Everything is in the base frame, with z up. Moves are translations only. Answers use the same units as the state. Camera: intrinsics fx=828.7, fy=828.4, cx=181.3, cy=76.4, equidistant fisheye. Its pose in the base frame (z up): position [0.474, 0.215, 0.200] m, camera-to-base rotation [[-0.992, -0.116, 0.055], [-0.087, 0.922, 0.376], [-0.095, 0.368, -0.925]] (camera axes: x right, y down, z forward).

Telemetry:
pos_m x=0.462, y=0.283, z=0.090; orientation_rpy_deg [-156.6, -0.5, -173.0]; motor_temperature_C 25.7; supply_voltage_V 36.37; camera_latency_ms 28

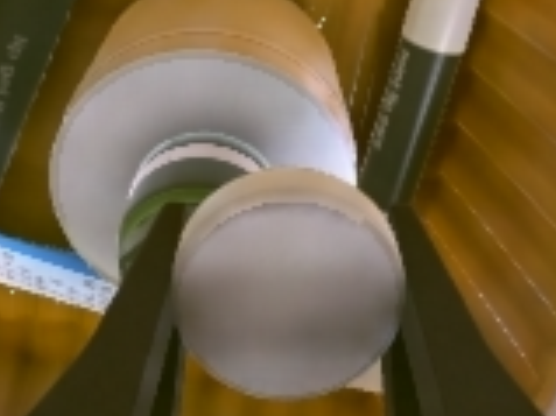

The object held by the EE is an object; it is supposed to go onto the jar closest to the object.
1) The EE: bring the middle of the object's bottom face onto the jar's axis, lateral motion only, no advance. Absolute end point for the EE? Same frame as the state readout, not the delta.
x=0.475, y=0.298, z=0.090
